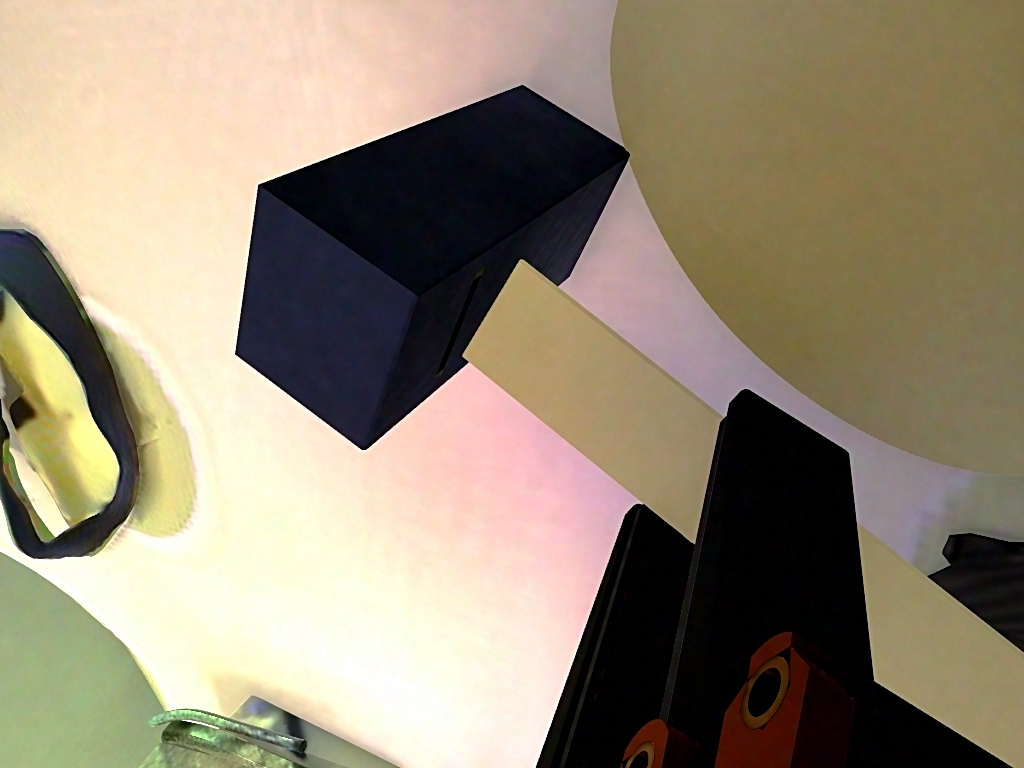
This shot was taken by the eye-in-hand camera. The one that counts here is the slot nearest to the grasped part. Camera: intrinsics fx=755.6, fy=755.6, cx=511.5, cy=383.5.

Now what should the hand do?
Tilt the grasped part's rear end 4° up in the image and 3° closer to the camera, pivoting on its leading end. Turn it 6° counterclockwise, as seen from its rear end. Move the grasped part 6.4 mm down in the image and 7.0 mm farther from the camera. Then guide it straight in.
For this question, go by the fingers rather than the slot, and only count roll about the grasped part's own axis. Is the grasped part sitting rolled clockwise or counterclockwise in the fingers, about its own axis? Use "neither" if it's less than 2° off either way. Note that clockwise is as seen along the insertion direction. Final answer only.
Clockwise
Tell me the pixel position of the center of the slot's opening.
[457, 326]
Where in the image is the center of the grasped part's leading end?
[490, 309]
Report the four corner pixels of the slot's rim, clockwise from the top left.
[473, 279], [481, 274], [443, 368], [436, 374]
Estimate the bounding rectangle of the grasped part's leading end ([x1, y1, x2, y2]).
[461, 258, 522, 355]
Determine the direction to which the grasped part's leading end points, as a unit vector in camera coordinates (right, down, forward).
[-0.77, -0.63, 0.11]
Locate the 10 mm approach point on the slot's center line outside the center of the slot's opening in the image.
[497, 354]
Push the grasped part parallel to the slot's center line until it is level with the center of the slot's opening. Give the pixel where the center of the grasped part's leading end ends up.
[468, 294]
